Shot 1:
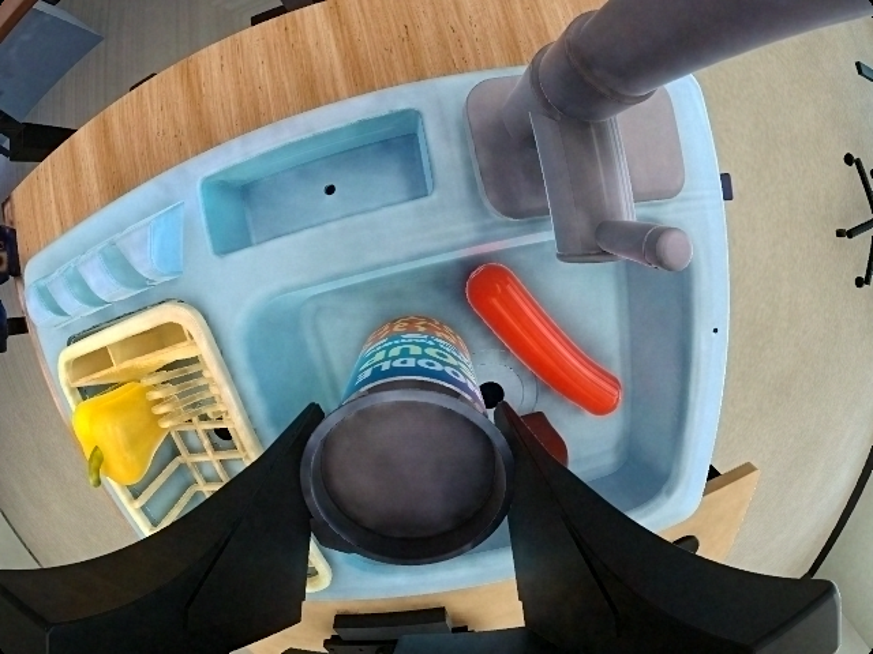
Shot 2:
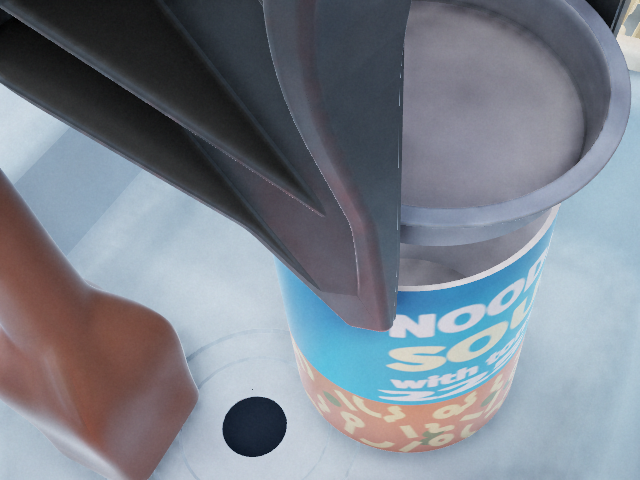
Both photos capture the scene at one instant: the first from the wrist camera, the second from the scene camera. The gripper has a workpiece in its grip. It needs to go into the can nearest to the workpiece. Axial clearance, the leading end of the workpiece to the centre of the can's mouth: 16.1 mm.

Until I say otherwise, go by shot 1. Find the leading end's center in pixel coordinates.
(408, 471)
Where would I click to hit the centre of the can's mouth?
(411, 451)
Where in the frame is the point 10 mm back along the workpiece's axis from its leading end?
(407, 488)
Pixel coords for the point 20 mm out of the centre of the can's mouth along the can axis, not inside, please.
(409, 486)
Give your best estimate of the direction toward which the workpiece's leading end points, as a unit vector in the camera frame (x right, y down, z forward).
[-0.04, -0.18, 0.98]
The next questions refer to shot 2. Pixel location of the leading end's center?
(424, 110)
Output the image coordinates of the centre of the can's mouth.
(407, 163)
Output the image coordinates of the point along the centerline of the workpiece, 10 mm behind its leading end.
(431, 71)
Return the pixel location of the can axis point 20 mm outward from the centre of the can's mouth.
(409, 88)
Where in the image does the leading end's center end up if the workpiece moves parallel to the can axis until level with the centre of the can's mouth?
(422, 169)
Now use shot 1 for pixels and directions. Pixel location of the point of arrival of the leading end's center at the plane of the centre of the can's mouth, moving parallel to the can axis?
(409, 444)
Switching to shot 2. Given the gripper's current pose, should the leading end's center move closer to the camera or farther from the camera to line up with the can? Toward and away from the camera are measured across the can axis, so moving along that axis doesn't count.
Farther
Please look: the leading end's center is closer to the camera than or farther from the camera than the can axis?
Closer
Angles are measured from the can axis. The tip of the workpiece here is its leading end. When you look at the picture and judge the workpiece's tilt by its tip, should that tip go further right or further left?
The tip should go further right.
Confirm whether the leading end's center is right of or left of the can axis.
Right
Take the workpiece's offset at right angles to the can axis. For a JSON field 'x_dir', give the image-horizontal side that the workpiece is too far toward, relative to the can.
right
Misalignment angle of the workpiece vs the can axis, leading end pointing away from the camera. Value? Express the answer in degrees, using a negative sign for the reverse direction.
4
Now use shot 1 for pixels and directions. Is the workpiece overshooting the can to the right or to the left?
left
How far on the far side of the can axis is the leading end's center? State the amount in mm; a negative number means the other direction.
-3.3
